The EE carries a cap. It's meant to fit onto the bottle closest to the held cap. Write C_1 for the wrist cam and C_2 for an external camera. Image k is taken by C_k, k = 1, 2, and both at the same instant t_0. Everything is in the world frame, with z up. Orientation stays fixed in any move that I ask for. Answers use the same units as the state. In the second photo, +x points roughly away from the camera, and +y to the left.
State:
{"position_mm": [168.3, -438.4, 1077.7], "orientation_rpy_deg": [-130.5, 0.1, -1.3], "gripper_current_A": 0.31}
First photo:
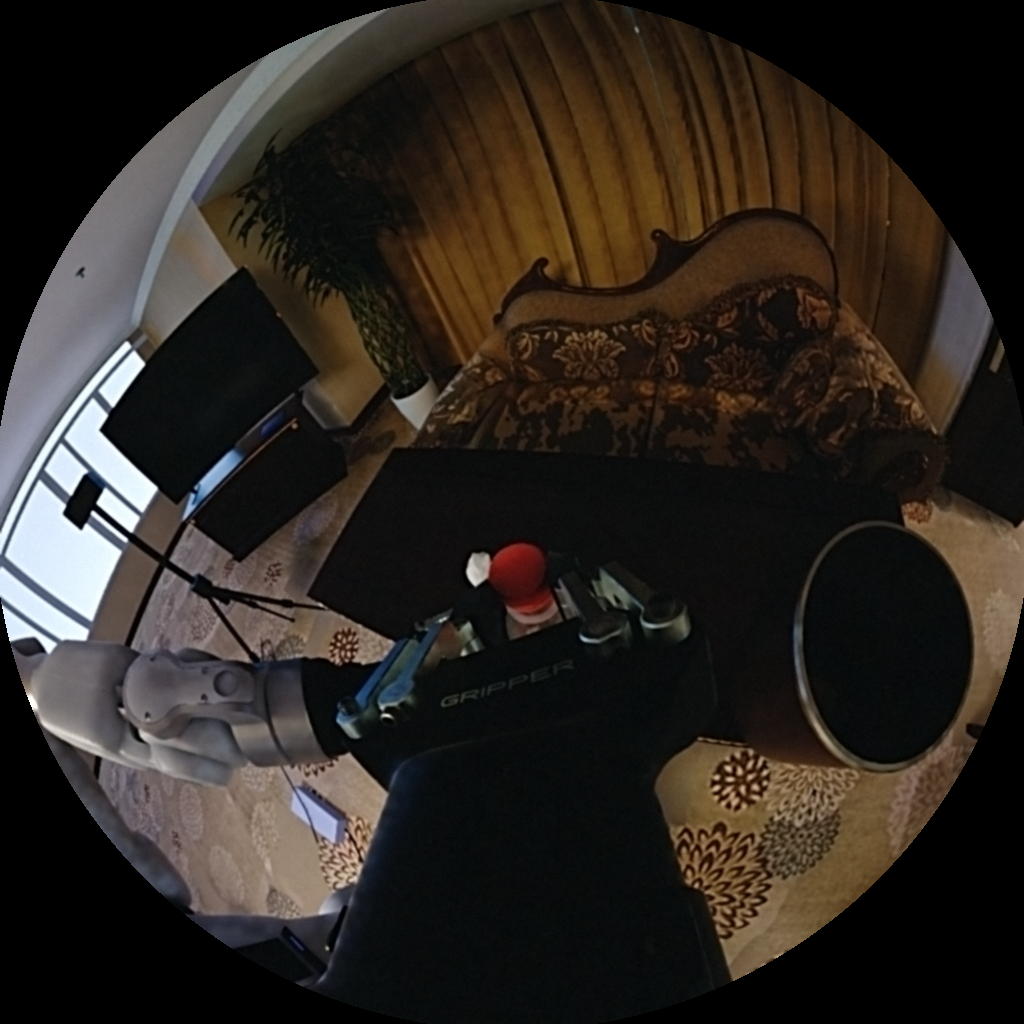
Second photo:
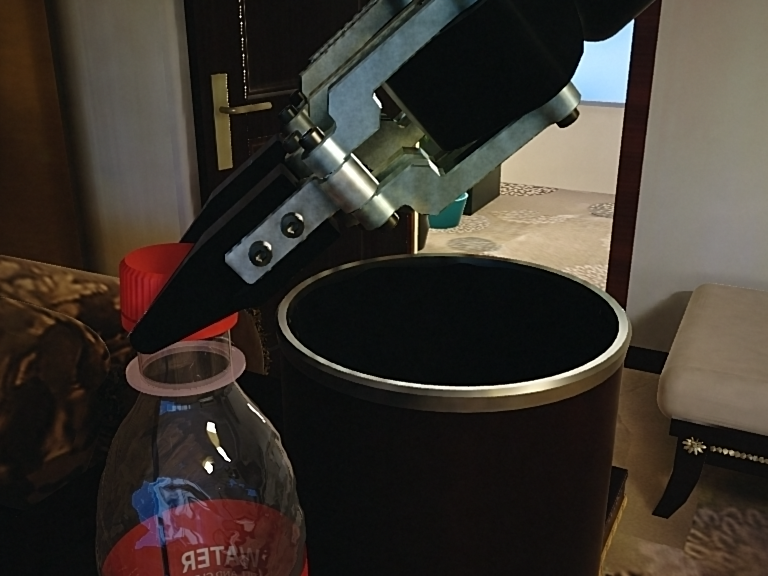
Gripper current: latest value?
0.31 A

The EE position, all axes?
[168.3, -438.4, 1077.7]
